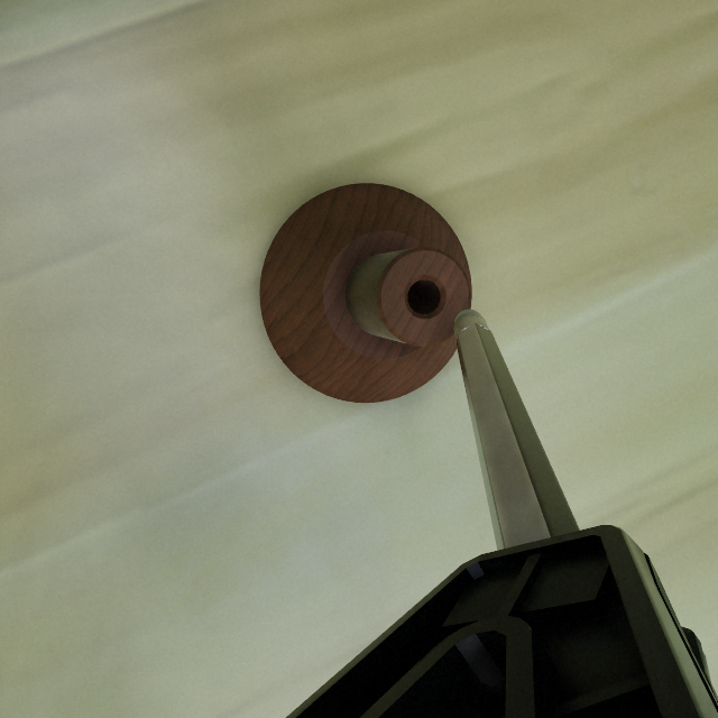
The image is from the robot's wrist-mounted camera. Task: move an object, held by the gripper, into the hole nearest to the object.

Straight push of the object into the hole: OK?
Not yet. Swing the object's rear end 10° toward the top of the picture and 18° further from the camera, pivoting on its leading end. Move the object 5 mm toward the top of the picture and 4 mm nearer to the camera. Then guide it straight in.
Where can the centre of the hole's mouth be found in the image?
(425, 297)
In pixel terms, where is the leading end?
(468, 322)
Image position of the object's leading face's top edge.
(470, 308)
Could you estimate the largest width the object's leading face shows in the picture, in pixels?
29
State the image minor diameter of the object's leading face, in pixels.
28
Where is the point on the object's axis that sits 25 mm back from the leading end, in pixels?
(476, 347)
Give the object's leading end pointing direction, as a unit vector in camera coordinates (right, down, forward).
[0.09, -0.25, 0.96]
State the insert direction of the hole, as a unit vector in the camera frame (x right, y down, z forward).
[-0.23, -0.10, 0.97]
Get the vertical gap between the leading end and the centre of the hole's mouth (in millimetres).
21
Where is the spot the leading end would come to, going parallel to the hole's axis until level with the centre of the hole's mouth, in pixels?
(437, 318)
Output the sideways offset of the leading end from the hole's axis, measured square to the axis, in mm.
7
